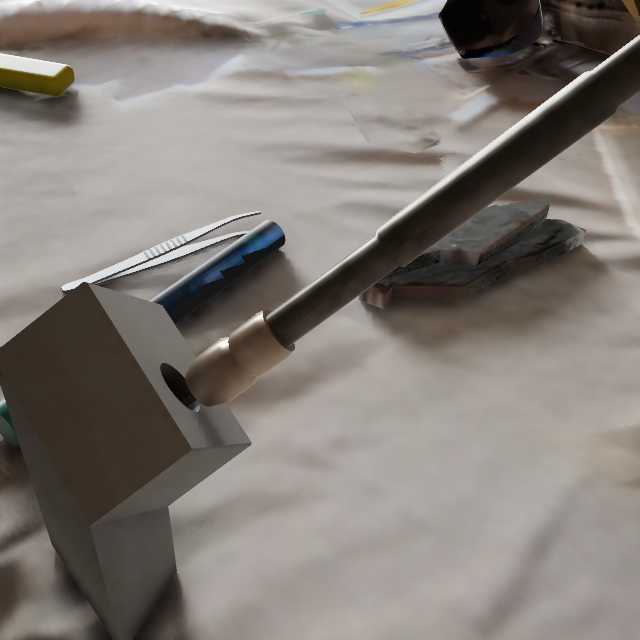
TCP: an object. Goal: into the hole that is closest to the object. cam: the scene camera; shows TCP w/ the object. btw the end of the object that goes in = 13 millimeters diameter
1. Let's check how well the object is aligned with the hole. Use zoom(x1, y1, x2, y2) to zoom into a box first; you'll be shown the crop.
zoom(110, 230, 350, 470)
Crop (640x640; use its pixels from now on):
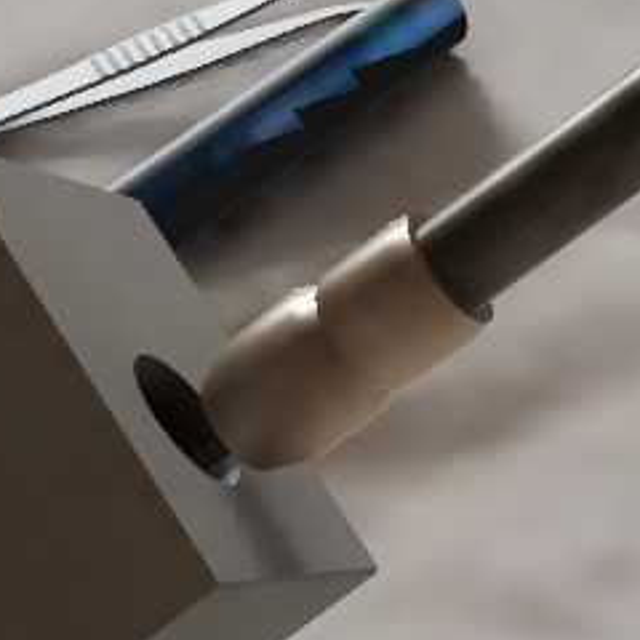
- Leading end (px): (230, 430)
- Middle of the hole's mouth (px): (187, 418)
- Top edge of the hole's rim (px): (138, 354)
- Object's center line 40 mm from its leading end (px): (580, 171)
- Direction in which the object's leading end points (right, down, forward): [-0.78, 0.57, 0.27]
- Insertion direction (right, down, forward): [-0.79, 0.60, 0.13]
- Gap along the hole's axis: 1.0 mm
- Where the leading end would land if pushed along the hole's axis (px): (221, 437)

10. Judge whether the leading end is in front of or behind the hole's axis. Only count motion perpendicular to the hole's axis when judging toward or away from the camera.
Behind

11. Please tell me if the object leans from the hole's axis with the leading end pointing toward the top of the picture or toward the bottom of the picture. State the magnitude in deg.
Up, 0.5 degrees

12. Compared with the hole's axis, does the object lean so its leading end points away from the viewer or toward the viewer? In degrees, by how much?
Away, 8.3 degrees

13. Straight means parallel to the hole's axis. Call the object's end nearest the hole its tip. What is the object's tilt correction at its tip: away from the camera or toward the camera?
The tip needs 8.3° toward the camera.
